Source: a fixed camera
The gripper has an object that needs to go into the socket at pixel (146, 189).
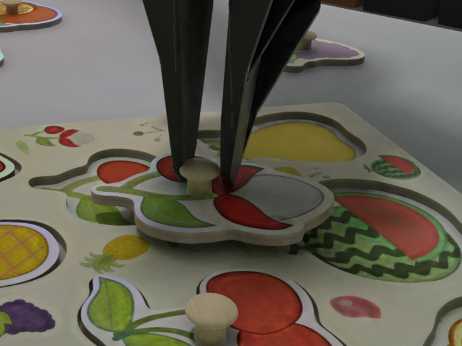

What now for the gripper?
Shift the object 22.3 mm left and 16.8 mm away from the camera. Then push it straight in.
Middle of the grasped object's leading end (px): [212, 203]
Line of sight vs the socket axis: 63 degrees
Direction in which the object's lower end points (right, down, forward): [0.00, 0.95, 0.30]
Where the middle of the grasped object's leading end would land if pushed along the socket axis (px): [211, 215]
